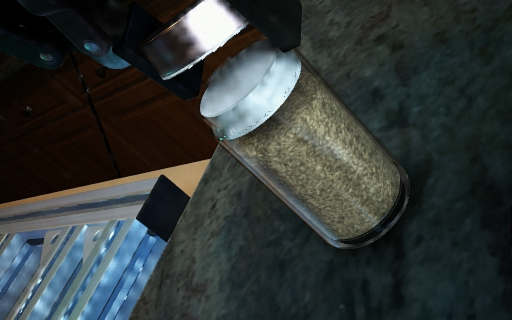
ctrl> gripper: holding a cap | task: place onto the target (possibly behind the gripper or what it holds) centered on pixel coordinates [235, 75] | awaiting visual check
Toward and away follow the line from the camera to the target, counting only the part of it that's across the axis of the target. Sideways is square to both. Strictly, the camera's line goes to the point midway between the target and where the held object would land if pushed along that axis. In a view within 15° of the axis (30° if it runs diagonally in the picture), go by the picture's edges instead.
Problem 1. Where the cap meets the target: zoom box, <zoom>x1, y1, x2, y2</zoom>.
<zoom>110, 0, 330, 220</zoom>
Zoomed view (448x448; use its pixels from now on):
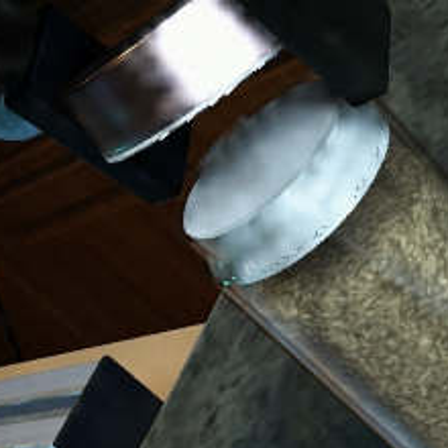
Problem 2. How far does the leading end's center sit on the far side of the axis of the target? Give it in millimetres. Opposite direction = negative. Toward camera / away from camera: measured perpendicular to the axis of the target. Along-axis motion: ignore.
8
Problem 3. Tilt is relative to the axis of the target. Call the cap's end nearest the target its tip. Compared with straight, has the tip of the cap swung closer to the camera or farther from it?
closer
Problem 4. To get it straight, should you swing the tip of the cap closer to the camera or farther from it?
farther
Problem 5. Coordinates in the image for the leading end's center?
[211, 86]
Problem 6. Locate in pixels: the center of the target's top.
[256, 153]
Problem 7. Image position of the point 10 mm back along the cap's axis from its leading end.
[177, 38]
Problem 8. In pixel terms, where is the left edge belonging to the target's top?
[172, 235]
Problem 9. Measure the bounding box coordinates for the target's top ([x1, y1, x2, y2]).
[172, 67, 347, 240]
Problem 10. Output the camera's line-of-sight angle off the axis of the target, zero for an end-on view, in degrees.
69
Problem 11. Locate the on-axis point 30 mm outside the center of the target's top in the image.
[133, 26]
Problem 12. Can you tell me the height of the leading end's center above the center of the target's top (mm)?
11
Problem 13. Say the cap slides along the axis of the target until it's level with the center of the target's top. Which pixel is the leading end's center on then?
[254, 131]
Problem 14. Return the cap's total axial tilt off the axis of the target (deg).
14
